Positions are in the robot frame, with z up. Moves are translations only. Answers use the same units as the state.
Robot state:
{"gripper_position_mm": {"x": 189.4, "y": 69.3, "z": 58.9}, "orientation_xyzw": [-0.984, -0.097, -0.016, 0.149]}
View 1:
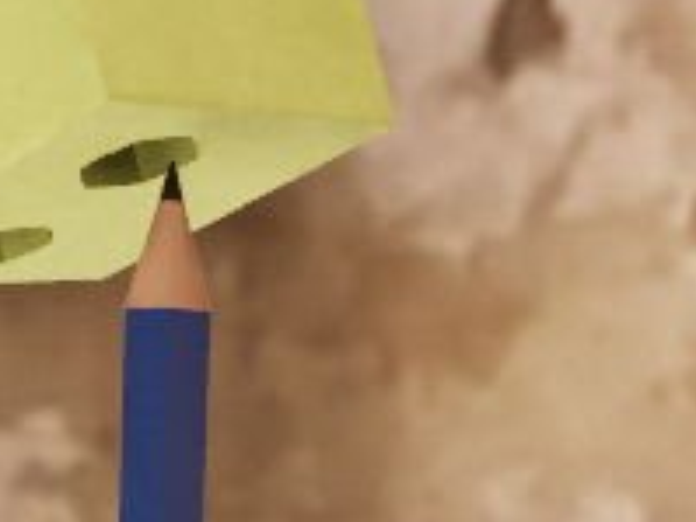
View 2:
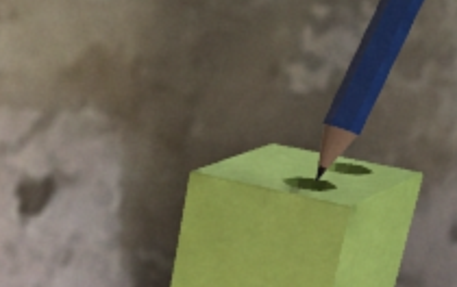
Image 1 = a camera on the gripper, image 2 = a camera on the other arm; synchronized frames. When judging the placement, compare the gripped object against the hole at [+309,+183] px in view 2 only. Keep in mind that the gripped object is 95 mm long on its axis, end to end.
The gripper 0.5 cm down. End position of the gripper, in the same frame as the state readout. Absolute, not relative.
{"x": 189.4, "y": 69.3, "z": 53.9}
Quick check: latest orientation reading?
[-0.984, -0.097, -0.016, 0.149]
